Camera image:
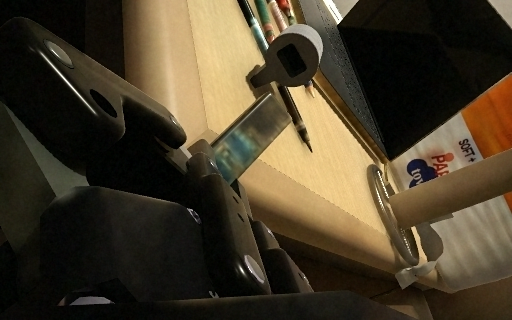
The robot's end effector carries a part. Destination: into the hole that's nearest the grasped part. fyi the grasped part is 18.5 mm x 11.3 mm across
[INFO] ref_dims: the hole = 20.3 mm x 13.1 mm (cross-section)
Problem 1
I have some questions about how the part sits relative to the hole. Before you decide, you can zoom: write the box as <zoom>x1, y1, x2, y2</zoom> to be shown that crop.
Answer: <zoom>140, 0, 340, 200</zoom>
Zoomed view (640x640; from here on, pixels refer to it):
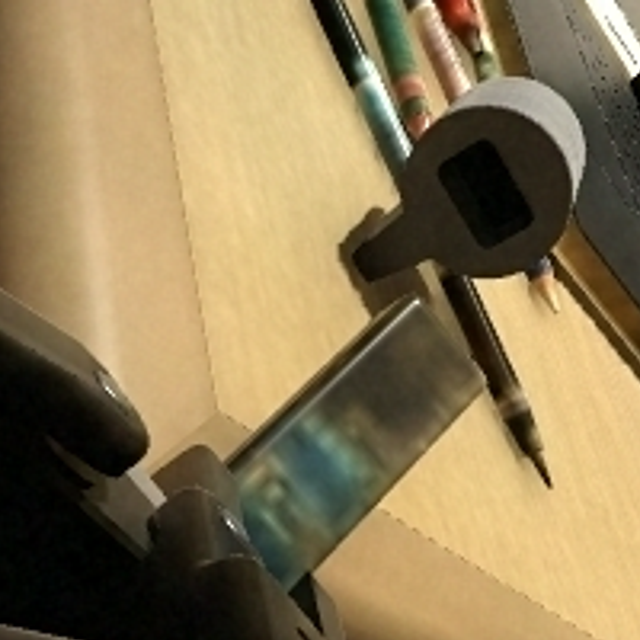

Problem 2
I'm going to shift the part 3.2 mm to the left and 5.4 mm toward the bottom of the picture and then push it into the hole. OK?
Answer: Not yet. That move goes the wrong way. Tilt the part's tail end 26° to the right and 21° toward the top of the picture, pivoting on its leading end. Turn it 9° clockwise, as seen from its tail end. Move the part 3.2 mm to the left and 5.4 mm toward the top of the picture. Then push it straight in.

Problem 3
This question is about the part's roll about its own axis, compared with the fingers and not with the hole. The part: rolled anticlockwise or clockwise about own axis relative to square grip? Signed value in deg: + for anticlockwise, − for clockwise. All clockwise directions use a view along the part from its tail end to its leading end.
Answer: 9

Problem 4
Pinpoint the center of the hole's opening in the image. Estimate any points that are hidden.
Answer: (485, 195)

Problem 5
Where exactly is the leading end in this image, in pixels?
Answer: (437, 344)

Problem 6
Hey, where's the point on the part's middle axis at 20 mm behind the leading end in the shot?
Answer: (358, 424)

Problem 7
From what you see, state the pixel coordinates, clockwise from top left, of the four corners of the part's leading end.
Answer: (381, 310), (418, 285), (496, 380), (455, 400)

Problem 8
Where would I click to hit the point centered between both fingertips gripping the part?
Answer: (200, 572)

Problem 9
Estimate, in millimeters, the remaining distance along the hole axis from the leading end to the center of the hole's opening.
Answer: Hard to tell when looking along the axis: about 59 to 87 mm. A look from the side would help.

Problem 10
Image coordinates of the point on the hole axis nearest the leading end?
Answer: (417, 309)

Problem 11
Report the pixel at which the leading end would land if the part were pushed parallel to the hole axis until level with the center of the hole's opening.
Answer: (499, 222)
